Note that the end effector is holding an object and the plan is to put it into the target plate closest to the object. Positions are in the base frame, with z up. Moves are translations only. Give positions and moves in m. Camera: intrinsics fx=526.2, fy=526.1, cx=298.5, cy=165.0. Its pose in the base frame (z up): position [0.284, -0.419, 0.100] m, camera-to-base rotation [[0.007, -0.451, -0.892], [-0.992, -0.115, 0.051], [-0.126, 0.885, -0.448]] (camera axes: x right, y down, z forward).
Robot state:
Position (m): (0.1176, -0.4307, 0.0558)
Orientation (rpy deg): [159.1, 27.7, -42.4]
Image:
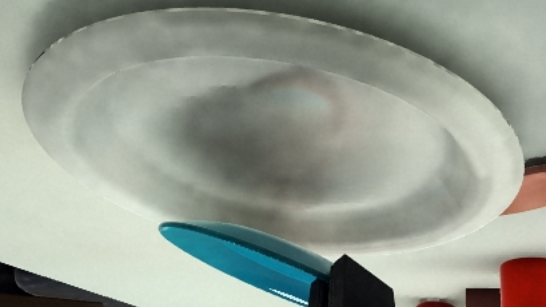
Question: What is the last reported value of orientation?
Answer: [159.1, 27.7, -42.4]
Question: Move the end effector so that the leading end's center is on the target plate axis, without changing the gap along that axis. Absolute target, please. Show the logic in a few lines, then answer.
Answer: Now at (0.1176, -0.4307, 0.0558)
Move by (0.0205, 0.0086, 0.0000)
x: 0.1176 + 0.0205 = 0.1381
y: -0.4307 + 0.0086 = -0.4221
z: 0.0558 + 0.0000 = 0.0558
Answer: (0.1381, -0.4221, 0.0558)
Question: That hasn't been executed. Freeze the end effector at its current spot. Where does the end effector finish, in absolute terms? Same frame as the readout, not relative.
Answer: (0.1176, -0.4307, 0.0558)
